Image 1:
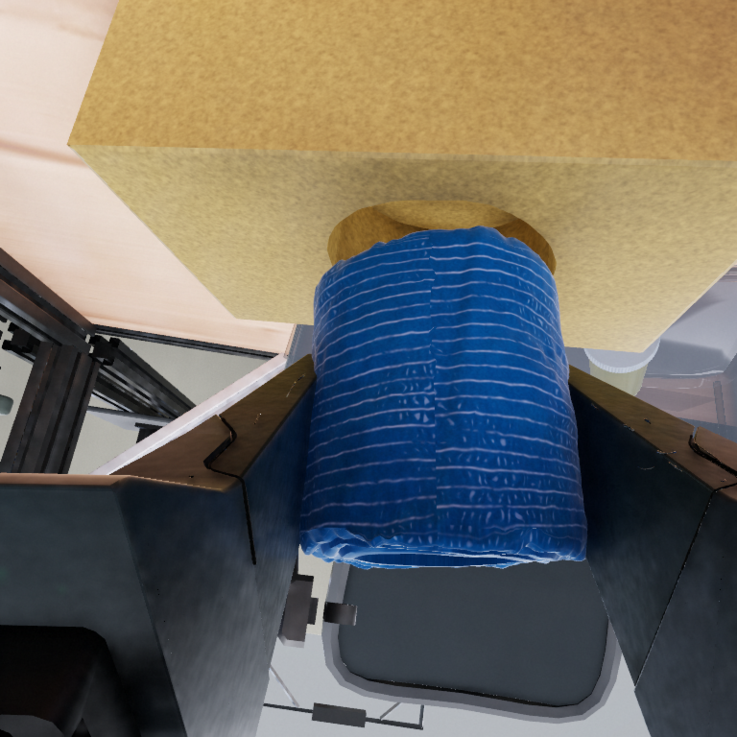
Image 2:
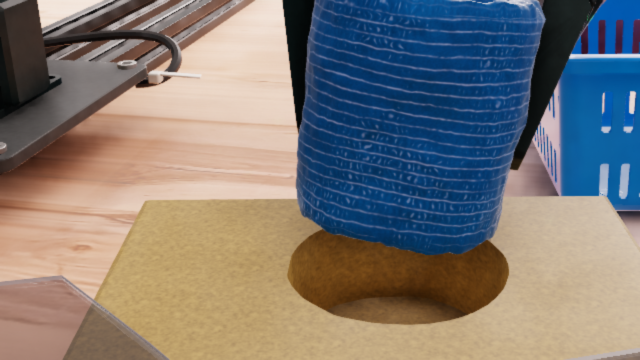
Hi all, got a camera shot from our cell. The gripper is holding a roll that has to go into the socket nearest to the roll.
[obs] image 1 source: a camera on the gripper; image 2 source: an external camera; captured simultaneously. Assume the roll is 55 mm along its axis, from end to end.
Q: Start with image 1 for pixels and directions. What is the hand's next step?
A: Tilt the roll's tail end 7° to the left and 6° further from the camera, pivoting on its leading end. Move the roll 6.1 mm further from the camera. Then push it straight in.
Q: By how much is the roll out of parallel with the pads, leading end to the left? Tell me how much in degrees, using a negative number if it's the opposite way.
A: 0
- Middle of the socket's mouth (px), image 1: (436, 265)
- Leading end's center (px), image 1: (431, 289)
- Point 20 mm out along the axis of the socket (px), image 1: (426, 347)
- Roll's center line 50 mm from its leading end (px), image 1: (436, 534)
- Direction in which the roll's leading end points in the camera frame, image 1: [0.03, -0.92, 0.39]
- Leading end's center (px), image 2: (395, 216)
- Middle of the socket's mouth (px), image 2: (396, 263)
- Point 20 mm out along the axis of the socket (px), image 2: (397, 185)
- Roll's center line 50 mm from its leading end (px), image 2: (426, 3)
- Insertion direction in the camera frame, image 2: [0.03, 0.91, 0.41]
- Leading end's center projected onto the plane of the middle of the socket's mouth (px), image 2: (395, 250)
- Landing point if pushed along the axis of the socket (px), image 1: (435, 251)
